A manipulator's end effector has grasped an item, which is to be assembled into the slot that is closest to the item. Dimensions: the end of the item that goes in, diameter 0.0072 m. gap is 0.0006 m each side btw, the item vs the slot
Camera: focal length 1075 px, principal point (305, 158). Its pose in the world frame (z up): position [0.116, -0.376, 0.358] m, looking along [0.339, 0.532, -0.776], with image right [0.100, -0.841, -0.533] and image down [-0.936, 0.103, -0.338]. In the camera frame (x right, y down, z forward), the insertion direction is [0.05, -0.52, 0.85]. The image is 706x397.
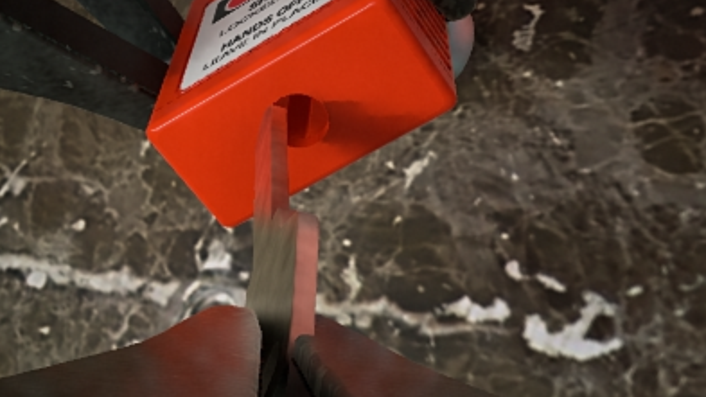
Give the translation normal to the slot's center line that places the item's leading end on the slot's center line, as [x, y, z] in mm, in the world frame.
[-1.1, -2.2, -3.2]
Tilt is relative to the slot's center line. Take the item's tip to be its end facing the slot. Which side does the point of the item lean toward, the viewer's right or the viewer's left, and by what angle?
The viewer's left, 4.6°
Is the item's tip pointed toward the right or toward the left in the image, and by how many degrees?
Toward the left, 4.6°
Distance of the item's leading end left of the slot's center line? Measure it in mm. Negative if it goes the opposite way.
3.7
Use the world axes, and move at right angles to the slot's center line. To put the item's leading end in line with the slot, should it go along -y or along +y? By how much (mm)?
-y, 2.2 mm
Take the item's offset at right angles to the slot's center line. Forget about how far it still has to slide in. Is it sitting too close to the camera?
Yes
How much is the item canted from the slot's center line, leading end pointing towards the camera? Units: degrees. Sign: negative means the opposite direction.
-1.0
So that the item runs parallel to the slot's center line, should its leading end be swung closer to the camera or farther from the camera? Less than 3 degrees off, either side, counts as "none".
none
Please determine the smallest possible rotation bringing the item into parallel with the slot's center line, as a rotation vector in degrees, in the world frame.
[-3, 1, -3]
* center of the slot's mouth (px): (298, 121)
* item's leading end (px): (270, 119)
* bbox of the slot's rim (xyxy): [267, 93, 329, 147]
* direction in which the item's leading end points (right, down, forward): [-0.03, -0.52, 0.86]
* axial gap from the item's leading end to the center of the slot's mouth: 3.5 mm
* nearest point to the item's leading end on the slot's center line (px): (296, 134)
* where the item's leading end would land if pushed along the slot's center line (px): (272, 106)
